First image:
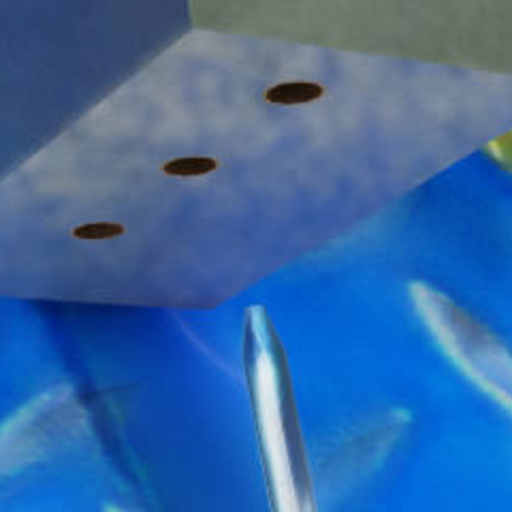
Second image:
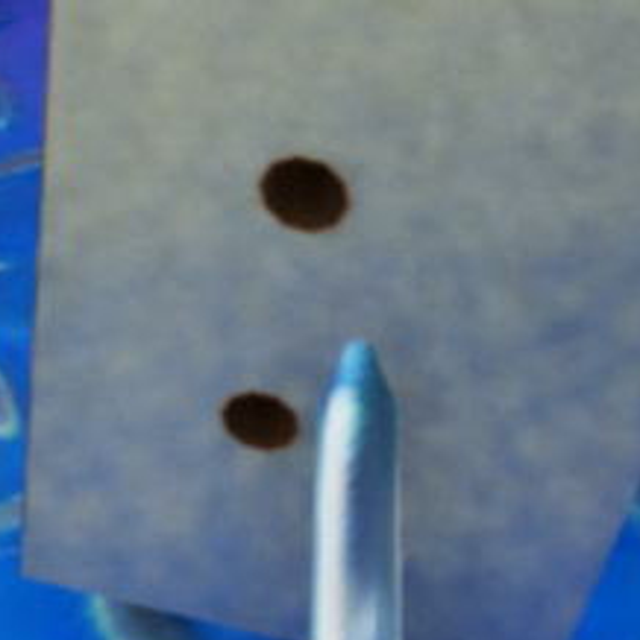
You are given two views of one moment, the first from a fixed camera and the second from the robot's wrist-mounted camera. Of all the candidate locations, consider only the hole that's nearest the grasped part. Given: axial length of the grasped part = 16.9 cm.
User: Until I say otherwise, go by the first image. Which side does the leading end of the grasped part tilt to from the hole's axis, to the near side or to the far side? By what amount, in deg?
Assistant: Near side, 11.5 degrees

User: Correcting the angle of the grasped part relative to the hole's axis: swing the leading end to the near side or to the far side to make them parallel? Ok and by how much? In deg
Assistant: Far side, 11.5 degrees

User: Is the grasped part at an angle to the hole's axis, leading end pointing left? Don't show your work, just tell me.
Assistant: Yes

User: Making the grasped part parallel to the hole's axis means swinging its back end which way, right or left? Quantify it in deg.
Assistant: Left, 3.8 degrees

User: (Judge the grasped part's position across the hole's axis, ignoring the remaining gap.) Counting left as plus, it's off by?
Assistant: -5.8 mm

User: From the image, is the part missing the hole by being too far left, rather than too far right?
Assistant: No

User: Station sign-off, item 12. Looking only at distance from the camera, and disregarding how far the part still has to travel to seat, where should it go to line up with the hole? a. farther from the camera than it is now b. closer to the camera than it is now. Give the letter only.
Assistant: b

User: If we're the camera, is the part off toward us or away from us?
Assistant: away from us

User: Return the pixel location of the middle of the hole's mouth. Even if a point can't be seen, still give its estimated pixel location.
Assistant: [189, 166]

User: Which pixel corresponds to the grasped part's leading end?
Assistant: [253, 306]

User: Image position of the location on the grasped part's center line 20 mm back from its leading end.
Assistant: [284, 459]

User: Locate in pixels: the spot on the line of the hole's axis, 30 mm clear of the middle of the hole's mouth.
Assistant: [218, 390]

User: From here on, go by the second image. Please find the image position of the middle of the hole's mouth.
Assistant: [304, 195]

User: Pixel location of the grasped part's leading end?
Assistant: [358, 350]

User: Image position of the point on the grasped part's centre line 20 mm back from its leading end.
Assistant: [357, 556]

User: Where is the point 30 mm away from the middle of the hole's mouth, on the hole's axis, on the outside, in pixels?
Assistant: [233, 413]

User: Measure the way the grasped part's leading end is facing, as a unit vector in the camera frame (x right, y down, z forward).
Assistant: [0.00, -0.83, 0.55]

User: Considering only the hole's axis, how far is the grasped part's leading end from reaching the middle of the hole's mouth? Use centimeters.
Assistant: 1.82 cm

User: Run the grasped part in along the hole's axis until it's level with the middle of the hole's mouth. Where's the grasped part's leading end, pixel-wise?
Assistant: [389, 224]

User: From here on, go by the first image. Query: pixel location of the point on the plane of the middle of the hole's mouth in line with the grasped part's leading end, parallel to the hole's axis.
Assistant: [236, 173]
